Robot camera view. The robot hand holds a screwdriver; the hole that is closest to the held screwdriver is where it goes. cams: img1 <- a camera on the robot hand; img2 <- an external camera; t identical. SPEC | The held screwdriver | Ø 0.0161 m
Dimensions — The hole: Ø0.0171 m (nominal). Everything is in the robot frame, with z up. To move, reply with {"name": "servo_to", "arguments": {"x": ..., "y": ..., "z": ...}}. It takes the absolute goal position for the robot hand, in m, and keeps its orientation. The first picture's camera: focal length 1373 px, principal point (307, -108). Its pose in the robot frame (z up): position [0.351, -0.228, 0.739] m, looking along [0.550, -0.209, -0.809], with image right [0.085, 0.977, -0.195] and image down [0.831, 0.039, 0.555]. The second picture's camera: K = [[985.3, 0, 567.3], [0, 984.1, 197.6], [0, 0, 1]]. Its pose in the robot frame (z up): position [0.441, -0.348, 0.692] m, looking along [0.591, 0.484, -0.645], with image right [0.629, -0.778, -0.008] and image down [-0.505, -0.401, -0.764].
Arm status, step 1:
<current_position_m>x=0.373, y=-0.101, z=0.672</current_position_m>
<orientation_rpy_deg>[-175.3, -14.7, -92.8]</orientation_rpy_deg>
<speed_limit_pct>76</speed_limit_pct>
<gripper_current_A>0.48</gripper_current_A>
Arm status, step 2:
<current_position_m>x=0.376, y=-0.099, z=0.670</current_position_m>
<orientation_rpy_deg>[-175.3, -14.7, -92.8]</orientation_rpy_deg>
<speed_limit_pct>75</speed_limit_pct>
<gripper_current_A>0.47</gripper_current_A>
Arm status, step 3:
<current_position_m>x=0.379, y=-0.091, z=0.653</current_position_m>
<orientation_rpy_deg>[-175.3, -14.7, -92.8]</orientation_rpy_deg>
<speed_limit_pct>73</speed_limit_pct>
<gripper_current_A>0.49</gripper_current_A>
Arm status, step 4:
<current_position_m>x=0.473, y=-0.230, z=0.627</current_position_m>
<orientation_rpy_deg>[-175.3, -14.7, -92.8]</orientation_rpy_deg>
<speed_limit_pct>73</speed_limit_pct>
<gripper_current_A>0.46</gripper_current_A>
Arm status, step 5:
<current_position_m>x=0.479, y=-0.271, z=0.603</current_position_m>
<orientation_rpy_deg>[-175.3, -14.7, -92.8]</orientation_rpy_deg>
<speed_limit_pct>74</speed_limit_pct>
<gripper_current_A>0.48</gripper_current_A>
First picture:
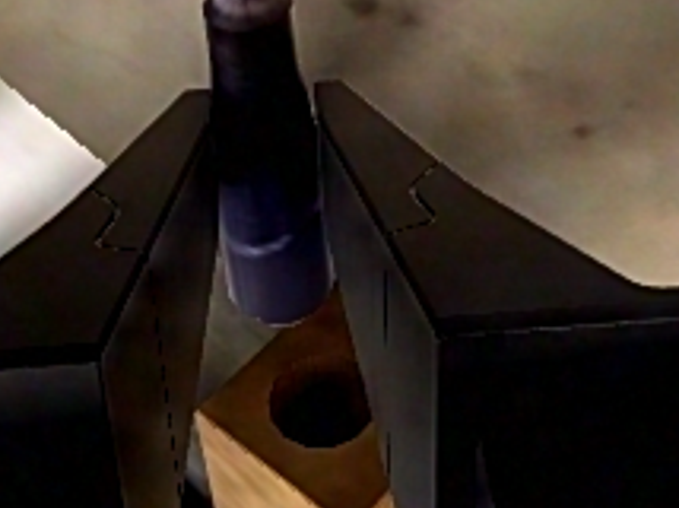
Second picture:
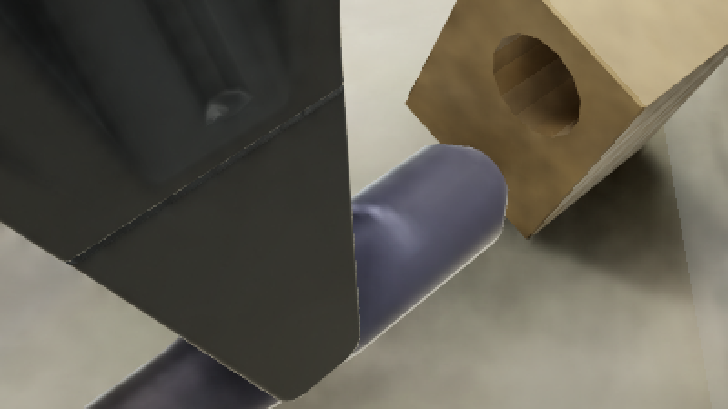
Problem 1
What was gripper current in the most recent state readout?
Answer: 0.48 A
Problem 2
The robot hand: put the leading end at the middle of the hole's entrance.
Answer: {"name": "servo_to", "arguments": {"x": 0.497, "y": -0.266, "z": 0.606}}
